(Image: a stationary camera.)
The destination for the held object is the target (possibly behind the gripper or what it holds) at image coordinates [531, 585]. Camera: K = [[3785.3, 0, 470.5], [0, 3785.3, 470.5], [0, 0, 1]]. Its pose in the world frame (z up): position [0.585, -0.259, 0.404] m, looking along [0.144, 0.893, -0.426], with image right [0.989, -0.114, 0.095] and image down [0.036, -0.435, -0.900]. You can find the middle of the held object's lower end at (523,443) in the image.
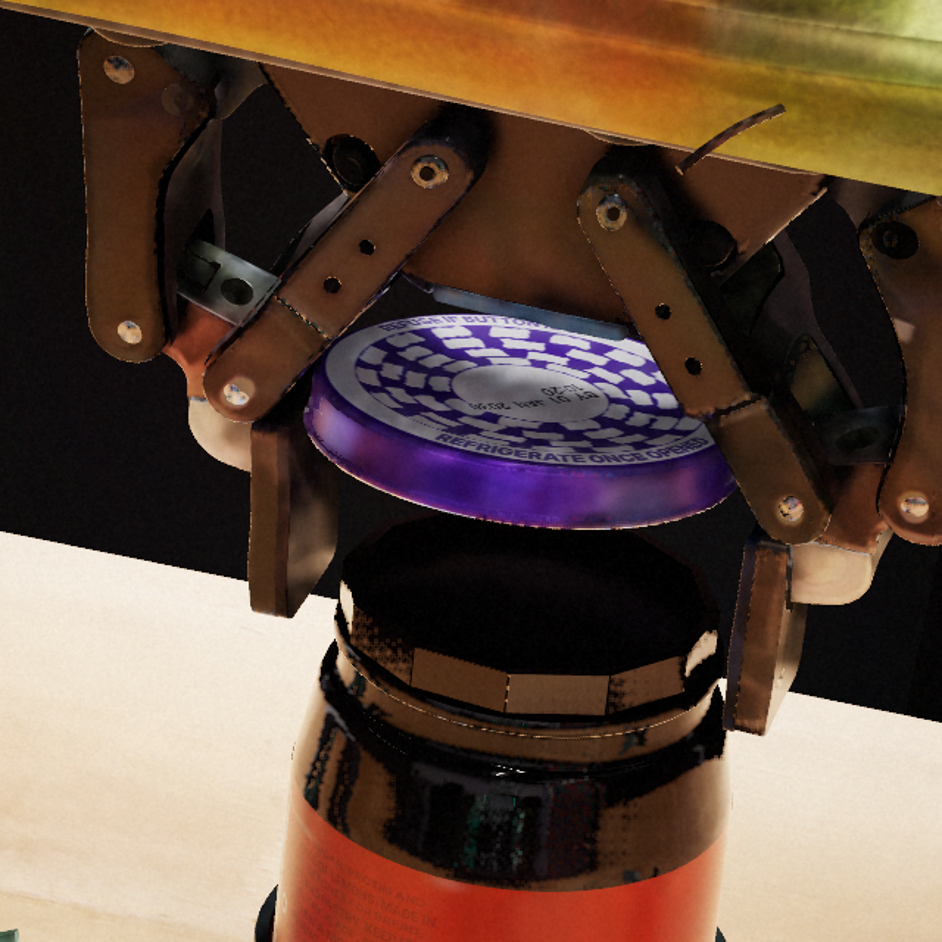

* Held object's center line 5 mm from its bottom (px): (527,412)
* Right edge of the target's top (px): (718,606)
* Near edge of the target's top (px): (522,673)
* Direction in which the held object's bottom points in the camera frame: [-0.12, 0.92, 0.37]
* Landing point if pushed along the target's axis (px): (504,614)
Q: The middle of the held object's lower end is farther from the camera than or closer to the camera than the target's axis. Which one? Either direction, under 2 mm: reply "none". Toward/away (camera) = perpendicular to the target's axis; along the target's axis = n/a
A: Closer
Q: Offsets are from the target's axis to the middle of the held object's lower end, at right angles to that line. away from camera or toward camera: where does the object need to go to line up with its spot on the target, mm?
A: away from camera, 11.2 mm
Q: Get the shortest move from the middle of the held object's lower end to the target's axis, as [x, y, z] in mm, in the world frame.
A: [5.6, 10.4, 0.0]
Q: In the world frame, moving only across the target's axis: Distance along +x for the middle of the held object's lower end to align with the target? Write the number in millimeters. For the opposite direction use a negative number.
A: 5.6
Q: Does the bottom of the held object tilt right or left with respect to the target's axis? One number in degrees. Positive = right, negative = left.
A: -1
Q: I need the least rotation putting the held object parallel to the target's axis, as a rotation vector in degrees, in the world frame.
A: [4, -2, 0]
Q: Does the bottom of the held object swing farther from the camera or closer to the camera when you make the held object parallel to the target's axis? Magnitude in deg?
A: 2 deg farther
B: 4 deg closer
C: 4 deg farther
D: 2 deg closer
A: C
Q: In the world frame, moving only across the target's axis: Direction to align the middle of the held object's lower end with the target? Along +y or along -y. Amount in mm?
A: +y, 10.4 mm
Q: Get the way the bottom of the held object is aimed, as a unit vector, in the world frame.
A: [-0.03, -0.06, -1.00]
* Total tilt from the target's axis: 4 deg
